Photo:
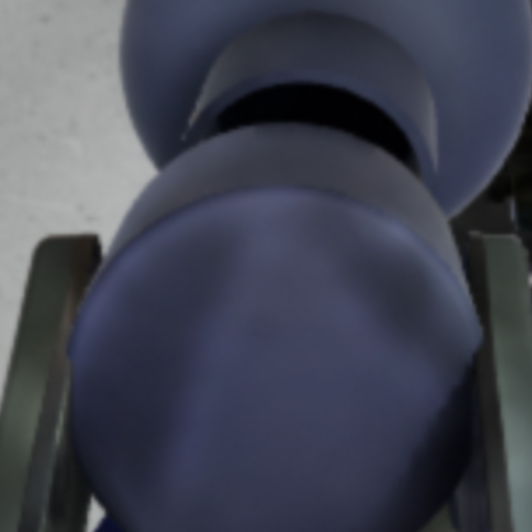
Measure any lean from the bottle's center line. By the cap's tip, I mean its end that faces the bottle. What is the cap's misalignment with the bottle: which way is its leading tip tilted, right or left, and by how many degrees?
Left, 2 degrees

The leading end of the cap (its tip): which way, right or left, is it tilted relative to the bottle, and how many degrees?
Left, 2°

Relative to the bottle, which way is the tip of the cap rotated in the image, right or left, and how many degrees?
Left, 2 degrees

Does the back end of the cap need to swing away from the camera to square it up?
Yes
